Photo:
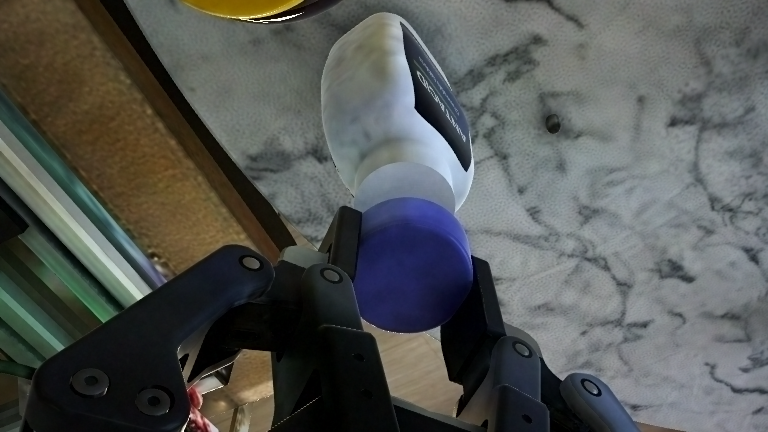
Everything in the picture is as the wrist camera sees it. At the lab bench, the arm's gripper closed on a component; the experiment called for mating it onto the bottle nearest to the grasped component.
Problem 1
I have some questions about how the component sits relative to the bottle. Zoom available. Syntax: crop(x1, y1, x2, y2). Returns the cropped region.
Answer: crop(290, 90, 510, 310)
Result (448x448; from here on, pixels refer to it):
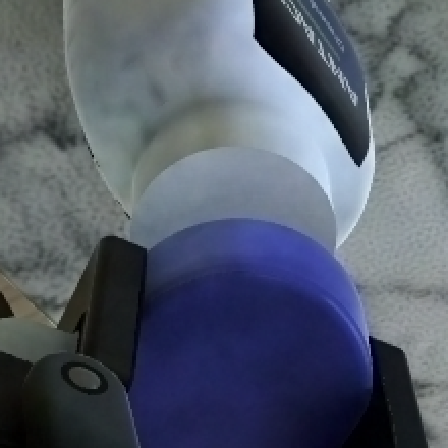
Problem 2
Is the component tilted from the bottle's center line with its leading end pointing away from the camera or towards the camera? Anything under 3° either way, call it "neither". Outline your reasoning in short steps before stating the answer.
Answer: If it were straight, the component would be seen about 37° from end-on
It's seen about 31° from end-on
Its rear end leans 37 - 31 = 6° towards the camera, so its leading end points away from the camera
So: away
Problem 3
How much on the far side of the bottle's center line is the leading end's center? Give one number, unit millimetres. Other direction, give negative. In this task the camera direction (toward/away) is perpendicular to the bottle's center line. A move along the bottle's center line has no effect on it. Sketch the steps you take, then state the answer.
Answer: Leading end at (236, 335), bottle at (233, 239)
Gap along the axis ≈ 24.2 mm
Pushed straight on, it lands at (231, 249)
Its miss has a component of 9.1 px away from the camera
Scale that way ≈ 4.99 px/mm
Offset = 9.1 / 4.99 = 1.8 mm
So: +1.8
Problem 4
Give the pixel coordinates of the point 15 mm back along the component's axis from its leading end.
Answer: (239, 389)
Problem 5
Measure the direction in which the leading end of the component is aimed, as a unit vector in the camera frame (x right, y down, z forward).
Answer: [0.01, -0.46, 0.89]
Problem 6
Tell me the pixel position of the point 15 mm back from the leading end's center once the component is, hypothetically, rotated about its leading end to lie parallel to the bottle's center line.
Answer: (240, 398)
